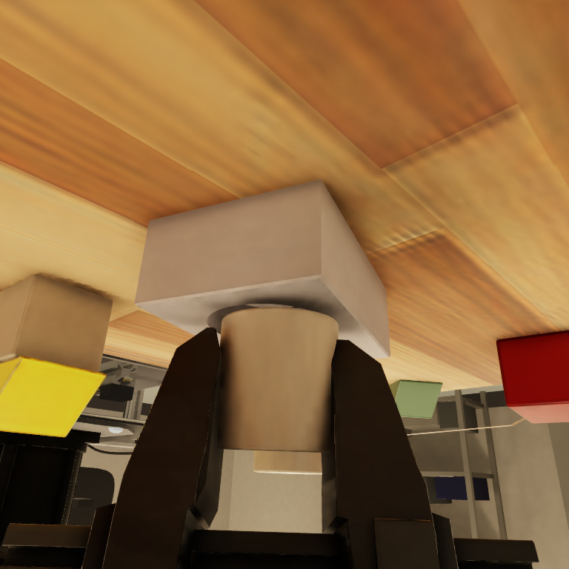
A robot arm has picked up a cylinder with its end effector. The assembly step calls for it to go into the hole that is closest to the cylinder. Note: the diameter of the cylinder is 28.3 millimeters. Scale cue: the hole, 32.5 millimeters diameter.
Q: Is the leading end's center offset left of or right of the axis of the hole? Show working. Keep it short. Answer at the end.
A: Leading end at [280, 323], hole at [268, 326]
Gap along the axis ≈ 2.2 mm
Pushed straight in, it lands at [280, 314]
Its miss has a component of 11.4 px right
Scale that way ≈ 3.9 px/mm
Offset = 11.4 / 3.9 = 2.9 mm
Answer: Right

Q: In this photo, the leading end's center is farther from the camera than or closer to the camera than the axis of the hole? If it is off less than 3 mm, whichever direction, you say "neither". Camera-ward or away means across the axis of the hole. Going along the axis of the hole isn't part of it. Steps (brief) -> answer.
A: Leading end at [280, 323], hole at [268, 326]
Gap along the axis ≈ 2.2 mm
Pushed straight in, it lands at [280, 314]
Its miss has a component of 11.9 px closer to the camera
Scale that way ≈ 1.29 px/mm
Offset = 11.9 / 1.29 = 9.2 mm
Answer: Closer

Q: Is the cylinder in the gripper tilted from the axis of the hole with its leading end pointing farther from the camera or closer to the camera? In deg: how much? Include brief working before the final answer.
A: If it were straight, the cylinder would be seen about 71° from end-on
It's seen about 75° from end-on
Its back end leans 75 - 71 = 4° farther from the camera, so its leading end points closer to the camera
Answer: 4° closer

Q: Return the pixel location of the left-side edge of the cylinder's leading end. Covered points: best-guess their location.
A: [222, 321]

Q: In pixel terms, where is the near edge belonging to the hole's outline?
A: [268, 303]

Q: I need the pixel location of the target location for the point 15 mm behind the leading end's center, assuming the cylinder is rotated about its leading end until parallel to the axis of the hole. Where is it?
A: [277, 384]

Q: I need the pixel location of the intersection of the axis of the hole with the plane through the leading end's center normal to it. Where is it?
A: [268, 334]
